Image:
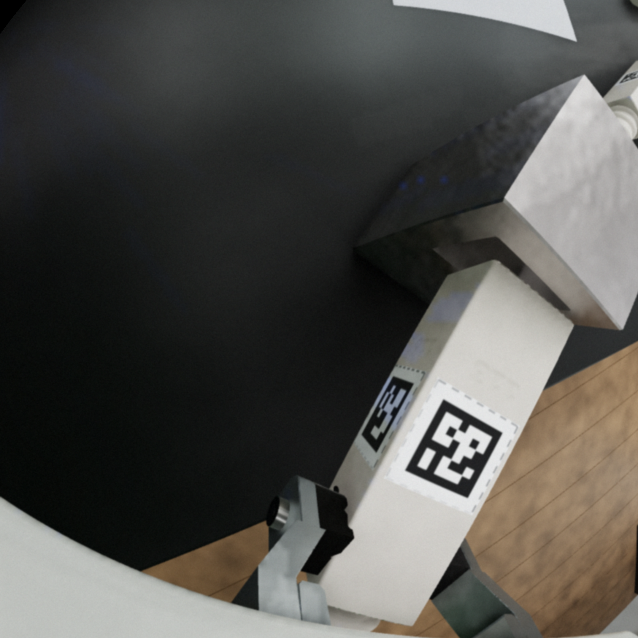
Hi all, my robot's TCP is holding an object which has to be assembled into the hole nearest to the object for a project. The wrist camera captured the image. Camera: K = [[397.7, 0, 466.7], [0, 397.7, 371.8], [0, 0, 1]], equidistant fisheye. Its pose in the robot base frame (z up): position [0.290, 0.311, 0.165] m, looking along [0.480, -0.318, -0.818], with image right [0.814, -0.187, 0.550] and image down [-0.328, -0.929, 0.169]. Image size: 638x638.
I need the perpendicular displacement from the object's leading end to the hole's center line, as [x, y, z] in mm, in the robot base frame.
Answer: [-5.2, 5.6, 2.4]
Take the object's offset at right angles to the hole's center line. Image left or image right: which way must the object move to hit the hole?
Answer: Image left
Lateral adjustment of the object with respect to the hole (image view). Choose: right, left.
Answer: Left
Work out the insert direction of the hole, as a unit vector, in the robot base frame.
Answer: [0.73, 0.68, 0.00]
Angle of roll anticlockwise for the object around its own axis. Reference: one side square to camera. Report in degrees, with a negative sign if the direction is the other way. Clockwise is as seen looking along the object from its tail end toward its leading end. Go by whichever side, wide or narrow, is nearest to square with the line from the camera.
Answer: -25
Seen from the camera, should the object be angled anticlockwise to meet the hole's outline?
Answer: No
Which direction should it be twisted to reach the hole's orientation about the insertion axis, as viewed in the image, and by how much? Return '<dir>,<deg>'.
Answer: clockwise,9
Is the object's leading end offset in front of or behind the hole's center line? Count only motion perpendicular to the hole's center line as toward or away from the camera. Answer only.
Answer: Behind
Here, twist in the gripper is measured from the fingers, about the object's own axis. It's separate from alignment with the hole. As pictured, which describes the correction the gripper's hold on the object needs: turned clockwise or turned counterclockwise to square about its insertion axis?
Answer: It needs to be turned clockwise.
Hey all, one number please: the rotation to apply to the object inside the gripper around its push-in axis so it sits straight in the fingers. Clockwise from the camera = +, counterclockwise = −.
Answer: 10°
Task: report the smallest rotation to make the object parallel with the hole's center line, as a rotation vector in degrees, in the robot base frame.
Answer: [0, 0, 0]
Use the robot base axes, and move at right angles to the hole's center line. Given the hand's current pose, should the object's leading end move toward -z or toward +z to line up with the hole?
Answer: +z
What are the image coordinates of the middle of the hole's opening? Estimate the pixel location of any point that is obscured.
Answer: (499, 277)
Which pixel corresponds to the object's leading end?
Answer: (508, 296)
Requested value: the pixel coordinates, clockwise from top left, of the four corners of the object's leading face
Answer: (447, 273), (495, 257), (576, 323), (517, 324)
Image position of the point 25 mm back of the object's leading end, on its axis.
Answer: (469, 368)
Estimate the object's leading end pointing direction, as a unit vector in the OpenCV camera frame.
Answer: [0.47, -0.87, 0.14]
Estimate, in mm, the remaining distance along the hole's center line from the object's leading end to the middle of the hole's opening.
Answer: 1.6 mm
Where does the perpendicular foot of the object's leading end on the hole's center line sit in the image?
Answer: (497, 281)
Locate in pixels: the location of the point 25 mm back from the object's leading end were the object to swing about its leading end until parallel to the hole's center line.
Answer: (469, 368)
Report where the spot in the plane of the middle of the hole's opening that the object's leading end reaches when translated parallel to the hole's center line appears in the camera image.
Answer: (510, 292)
